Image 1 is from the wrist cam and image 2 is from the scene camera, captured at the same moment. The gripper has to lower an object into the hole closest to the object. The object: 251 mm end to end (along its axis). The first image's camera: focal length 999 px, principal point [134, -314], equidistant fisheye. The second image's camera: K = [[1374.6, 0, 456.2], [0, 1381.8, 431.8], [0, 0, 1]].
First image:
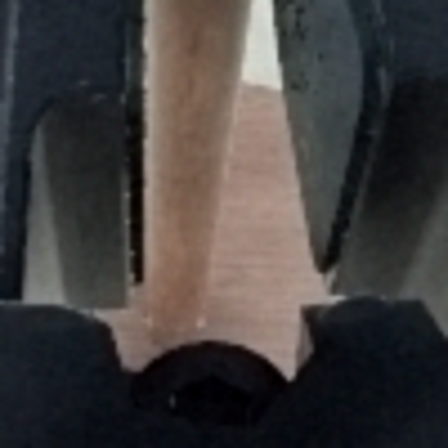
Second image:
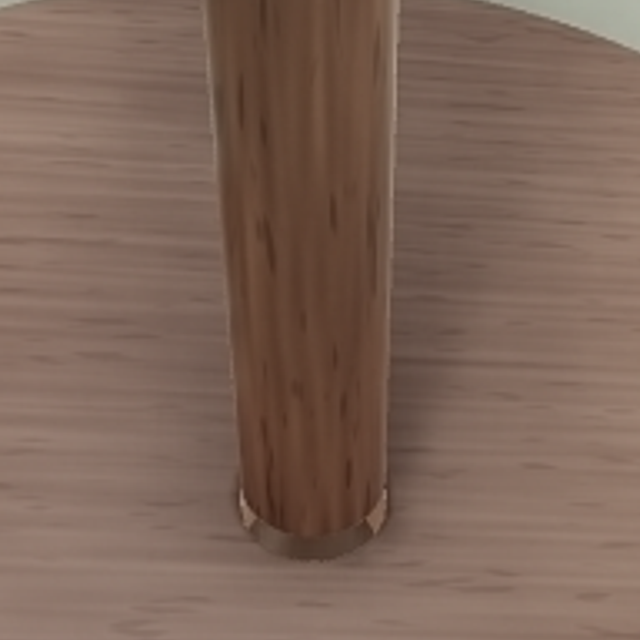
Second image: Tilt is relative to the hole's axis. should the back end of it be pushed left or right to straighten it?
right

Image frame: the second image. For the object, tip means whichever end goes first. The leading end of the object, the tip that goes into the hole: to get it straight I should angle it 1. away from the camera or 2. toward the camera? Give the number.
1

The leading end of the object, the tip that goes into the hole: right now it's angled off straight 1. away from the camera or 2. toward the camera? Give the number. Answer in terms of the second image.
2

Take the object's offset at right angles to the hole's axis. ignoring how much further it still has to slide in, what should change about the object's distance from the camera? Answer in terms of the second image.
make it farther

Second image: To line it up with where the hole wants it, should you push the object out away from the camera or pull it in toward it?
Push out
